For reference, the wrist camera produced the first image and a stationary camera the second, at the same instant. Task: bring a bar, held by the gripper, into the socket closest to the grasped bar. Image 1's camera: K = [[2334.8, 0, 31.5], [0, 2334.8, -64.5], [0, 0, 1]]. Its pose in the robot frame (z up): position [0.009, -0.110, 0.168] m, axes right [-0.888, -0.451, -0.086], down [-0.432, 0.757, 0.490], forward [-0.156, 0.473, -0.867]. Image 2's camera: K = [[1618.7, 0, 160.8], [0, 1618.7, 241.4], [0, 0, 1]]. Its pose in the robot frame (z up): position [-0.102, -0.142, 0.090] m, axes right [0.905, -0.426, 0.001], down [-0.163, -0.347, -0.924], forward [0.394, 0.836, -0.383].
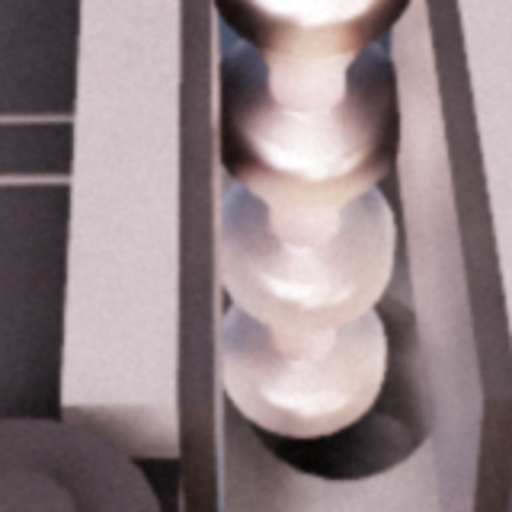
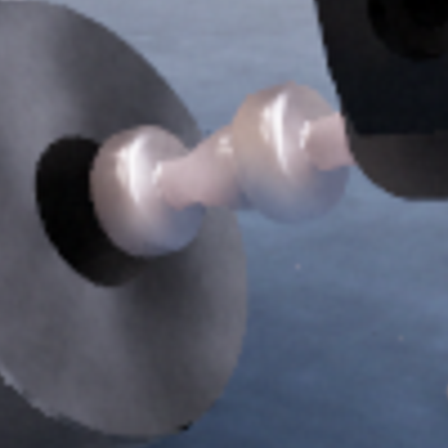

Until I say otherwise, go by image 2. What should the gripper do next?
Tilt the bar's rear end 9° up in the image and 3° away from the camera, pivoting on its leading end. Move the bar 2.7 mm toward the camera. Then slide it straight in.
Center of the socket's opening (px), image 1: (340, 379)
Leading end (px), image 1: (301, 366)
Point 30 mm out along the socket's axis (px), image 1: (326, 228)
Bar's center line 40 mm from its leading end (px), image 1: (307, 51)
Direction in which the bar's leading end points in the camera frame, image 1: [0.08, 0.59, 0.80]
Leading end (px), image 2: (130, 196)
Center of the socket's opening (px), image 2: (94, 211)
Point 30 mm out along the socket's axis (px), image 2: (361, 79)
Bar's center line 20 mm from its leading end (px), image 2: (310, 148)
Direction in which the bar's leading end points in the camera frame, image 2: [-0.75, 0.18, 0.64]
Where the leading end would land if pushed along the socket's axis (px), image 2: (112, 205)
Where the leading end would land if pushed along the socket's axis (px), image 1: (303, 376)
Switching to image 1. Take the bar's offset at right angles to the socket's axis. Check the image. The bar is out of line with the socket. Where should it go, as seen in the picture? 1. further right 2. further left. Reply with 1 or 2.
1
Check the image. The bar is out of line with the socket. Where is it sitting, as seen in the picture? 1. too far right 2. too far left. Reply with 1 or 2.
2
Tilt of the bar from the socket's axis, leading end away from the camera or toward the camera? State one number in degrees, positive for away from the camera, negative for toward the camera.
-8
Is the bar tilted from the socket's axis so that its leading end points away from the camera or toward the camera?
Toward
